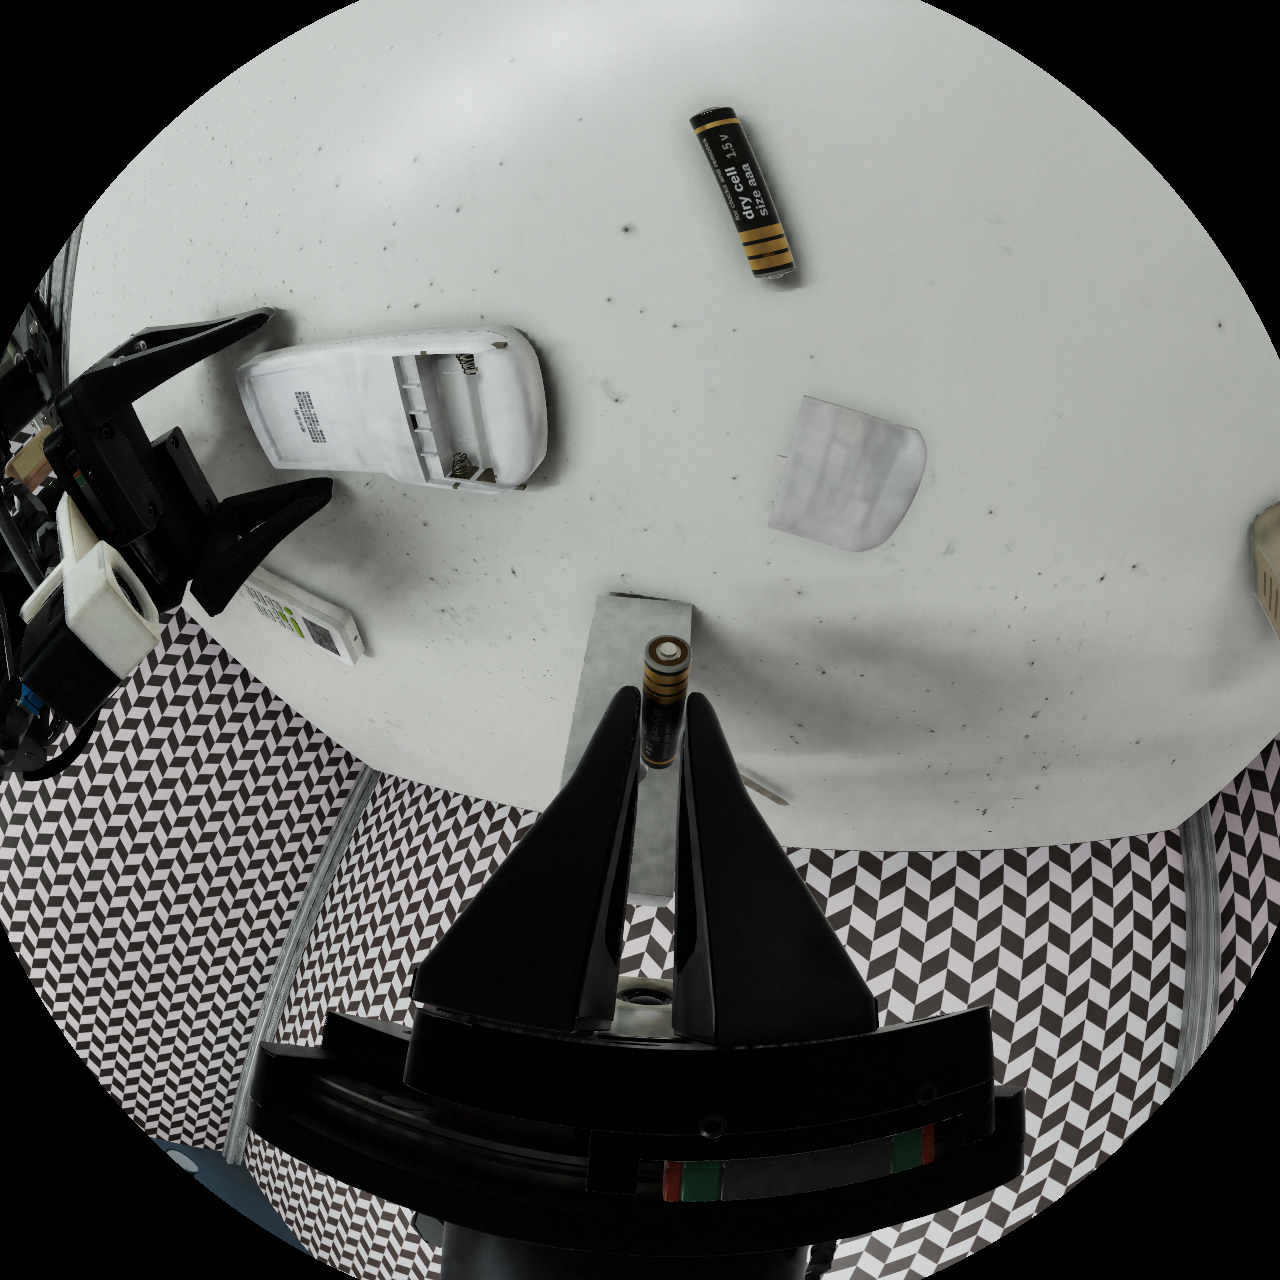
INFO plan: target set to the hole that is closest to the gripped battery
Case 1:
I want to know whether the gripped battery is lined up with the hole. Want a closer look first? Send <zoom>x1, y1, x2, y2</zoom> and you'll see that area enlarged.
<zoom>550, 670, 740, 860</zoom>
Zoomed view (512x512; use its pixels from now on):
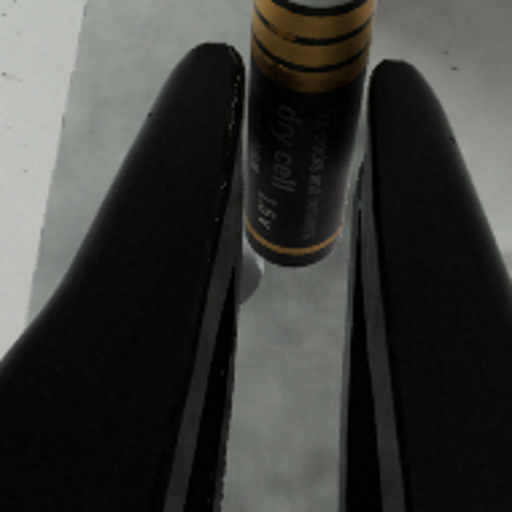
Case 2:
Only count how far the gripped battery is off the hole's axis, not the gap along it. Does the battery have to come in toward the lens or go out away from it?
out
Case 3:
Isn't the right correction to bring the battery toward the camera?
No
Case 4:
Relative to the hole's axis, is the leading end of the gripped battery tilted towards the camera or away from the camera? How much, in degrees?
7.7° towards
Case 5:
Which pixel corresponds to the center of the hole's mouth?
(211, 264)
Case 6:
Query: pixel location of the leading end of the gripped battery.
(292, 231)
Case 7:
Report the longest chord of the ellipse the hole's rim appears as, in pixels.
105
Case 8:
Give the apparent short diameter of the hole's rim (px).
96
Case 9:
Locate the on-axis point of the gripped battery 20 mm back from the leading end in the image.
(303, 118)
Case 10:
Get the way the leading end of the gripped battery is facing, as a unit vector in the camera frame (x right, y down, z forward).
[-0.02, 0.70, 0.71]
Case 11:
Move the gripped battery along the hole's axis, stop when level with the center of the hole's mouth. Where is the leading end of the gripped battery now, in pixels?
(283, 292)
